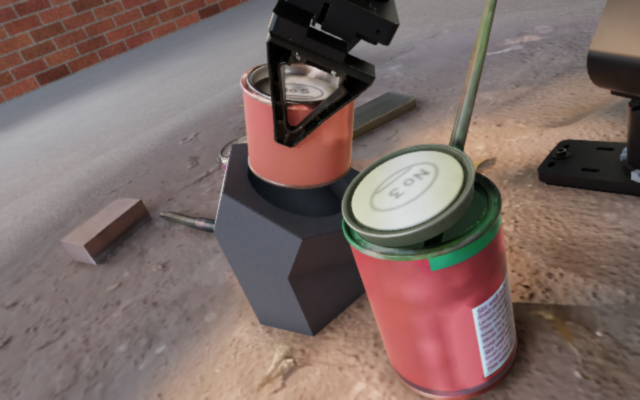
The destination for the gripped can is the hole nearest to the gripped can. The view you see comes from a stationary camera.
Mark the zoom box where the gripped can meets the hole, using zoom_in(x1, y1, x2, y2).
zoom_in(180, 40, 410, 270)
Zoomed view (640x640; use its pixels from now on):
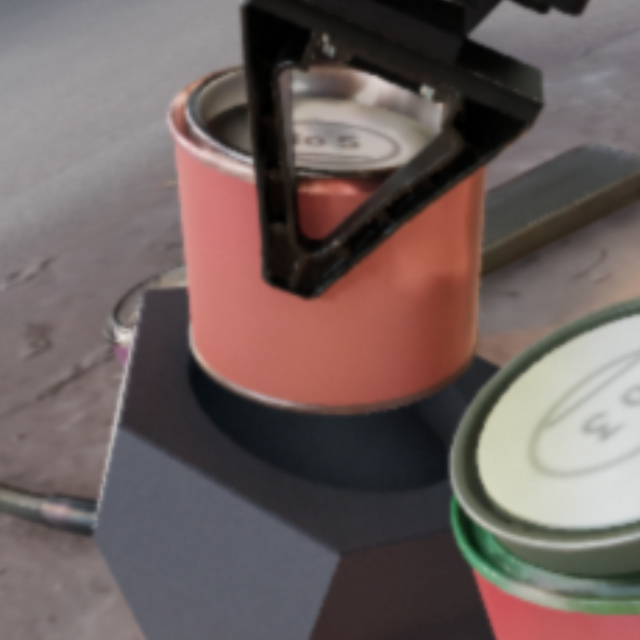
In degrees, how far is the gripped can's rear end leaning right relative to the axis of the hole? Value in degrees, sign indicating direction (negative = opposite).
-15
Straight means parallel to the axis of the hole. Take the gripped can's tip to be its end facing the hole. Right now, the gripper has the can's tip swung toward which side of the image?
Right
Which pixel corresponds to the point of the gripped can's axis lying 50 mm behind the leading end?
(334, 166)
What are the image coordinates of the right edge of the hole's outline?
(475, 441)
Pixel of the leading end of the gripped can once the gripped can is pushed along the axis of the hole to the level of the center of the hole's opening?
(316, 388)
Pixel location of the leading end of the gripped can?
(334, 332)
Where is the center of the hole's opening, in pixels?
(335, 394)
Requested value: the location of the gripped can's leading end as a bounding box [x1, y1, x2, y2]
[189, 263, 478, 415]
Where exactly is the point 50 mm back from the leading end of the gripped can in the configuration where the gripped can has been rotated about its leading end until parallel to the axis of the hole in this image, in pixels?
(386, 174)
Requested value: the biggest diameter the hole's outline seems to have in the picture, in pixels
299 px
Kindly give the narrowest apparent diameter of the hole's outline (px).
164 px
